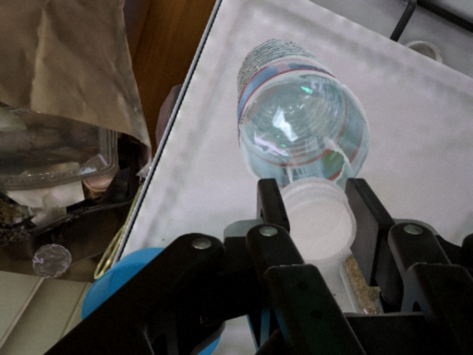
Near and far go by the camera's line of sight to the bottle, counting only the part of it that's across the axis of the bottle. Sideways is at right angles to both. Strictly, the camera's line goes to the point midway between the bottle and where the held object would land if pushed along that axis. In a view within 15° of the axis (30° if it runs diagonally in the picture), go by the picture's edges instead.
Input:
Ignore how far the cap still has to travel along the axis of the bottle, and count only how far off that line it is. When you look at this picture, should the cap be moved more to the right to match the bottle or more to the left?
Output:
right
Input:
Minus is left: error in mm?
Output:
-9.0 mm
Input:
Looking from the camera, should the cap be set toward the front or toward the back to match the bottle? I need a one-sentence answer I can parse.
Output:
It should be set toward the front.
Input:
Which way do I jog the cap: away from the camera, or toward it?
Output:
toward
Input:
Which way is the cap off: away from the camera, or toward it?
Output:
away
